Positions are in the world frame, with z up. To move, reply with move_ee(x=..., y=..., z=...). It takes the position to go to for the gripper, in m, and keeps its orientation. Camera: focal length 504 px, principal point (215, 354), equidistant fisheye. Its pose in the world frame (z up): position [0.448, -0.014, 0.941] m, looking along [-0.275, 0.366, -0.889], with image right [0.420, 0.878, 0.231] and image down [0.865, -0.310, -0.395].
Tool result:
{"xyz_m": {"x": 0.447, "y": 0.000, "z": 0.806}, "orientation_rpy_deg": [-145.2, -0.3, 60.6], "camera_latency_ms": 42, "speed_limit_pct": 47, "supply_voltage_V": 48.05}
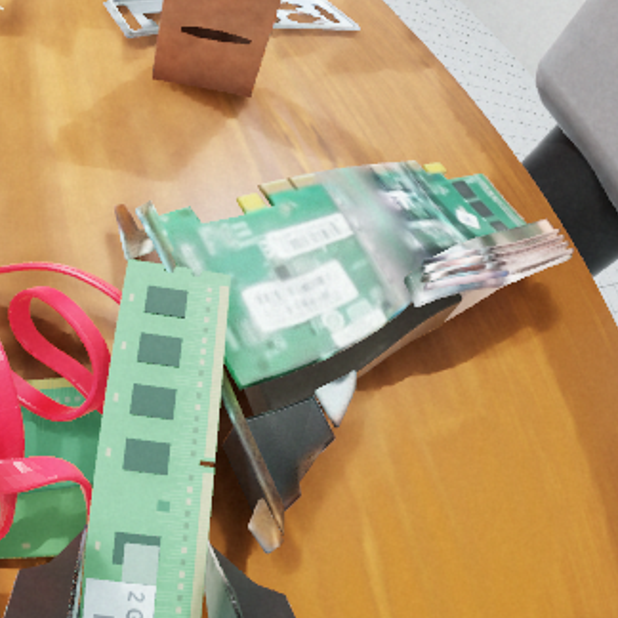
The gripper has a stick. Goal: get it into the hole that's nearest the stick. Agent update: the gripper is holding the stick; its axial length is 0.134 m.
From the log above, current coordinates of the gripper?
{"x": 0.447, "y": 0.000, "z": 0.806}
